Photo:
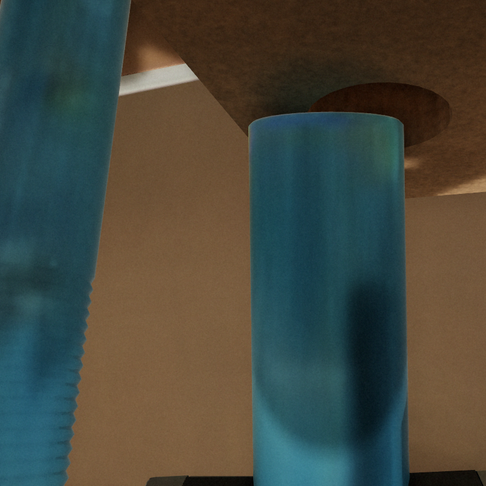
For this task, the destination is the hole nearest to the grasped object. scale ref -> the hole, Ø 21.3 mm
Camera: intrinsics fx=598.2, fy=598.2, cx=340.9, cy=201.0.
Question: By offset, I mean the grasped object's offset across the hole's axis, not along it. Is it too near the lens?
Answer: Yes
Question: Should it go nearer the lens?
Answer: No
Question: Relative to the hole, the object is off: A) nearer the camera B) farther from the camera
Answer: A
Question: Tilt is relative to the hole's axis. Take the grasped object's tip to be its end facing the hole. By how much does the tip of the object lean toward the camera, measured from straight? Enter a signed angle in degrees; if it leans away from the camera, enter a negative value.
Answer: 19°
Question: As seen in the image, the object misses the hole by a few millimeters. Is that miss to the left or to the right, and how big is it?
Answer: To the left, 7.4 mm
